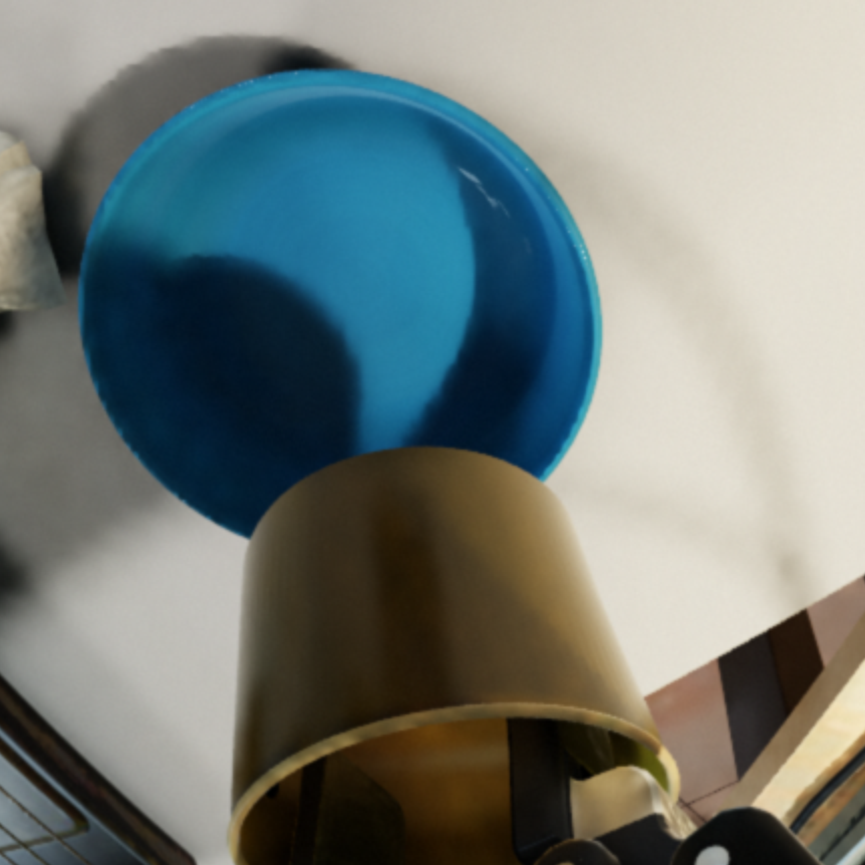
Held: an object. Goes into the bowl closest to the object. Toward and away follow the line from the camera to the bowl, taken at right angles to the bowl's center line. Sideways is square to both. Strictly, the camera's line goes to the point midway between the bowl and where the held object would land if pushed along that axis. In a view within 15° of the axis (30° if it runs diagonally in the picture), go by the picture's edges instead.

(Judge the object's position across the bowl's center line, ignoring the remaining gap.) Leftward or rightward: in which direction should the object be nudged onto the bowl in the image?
Leftward
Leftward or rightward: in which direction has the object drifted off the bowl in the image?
Rightward
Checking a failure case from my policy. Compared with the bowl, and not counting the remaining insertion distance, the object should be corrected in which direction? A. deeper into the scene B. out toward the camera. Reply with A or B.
B
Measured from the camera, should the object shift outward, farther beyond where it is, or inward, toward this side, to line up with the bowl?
Inward
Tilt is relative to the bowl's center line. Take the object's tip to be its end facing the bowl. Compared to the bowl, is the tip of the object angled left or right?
Left.
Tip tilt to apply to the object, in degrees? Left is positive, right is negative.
-15°
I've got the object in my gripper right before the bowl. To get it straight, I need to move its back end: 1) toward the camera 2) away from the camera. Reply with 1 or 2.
1
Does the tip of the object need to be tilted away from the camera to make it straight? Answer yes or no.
yes
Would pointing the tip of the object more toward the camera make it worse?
Yes
